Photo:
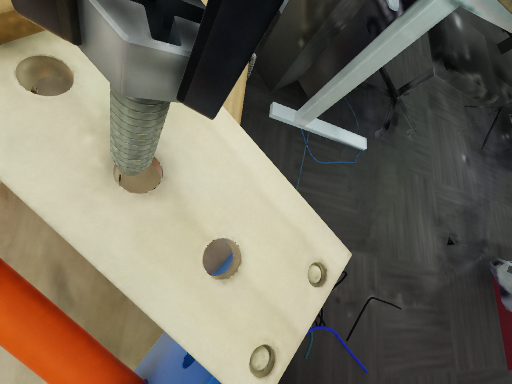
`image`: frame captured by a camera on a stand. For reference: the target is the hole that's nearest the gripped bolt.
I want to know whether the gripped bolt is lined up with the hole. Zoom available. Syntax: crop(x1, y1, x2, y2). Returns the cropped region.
crop(60, 80, 210, 230)
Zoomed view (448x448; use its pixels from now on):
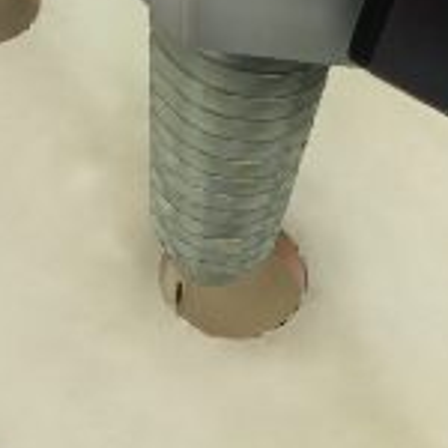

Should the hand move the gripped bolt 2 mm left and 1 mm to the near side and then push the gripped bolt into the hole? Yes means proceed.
No. That move goes the wrong way. Tilt the gripped bolt's top 9.4 degrees left and 7.3 degrees to the near side, pivoting on its bottom. Shift the gripped bolt 2 mm right and 1 mm to the near side. Then guide it straight in.
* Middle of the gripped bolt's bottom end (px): (211, 257)
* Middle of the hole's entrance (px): (236, 275)
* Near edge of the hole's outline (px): (250, 336)
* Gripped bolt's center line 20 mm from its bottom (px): (228, 148)
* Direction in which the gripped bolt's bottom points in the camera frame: [-0.50, 0.36, 0.79]
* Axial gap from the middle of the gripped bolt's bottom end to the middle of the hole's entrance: 3 mm
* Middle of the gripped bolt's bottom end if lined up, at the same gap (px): (234, 267)
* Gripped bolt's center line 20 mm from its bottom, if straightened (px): (189, 179)
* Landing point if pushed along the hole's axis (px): (213, 266)
